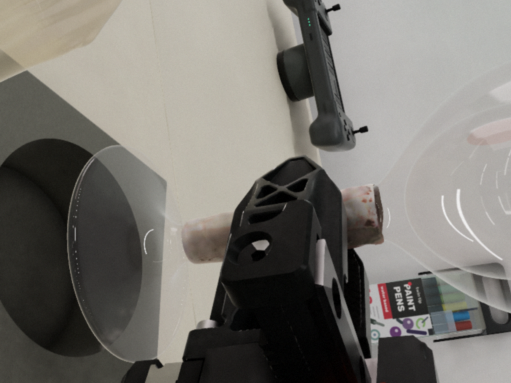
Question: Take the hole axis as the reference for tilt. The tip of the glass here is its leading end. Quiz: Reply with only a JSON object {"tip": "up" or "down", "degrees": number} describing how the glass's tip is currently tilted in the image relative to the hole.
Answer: {"tip": "up", "degrees": 4}
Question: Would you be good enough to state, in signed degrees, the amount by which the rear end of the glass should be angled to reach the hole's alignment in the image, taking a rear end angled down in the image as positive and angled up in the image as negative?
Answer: -4°
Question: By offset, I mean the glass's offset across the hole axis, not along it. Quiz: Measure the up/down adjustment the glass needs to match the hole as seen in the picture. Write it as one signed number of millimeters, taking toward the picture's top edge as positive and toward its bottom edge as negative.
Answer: +7.0 mm
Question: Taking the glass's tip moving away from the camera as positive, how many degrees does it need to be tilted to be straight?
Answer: 4°
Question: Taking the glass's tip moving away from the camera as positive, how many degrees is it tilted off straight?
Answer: -4°
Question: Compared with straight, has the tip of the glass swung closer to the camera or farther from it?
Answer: closer
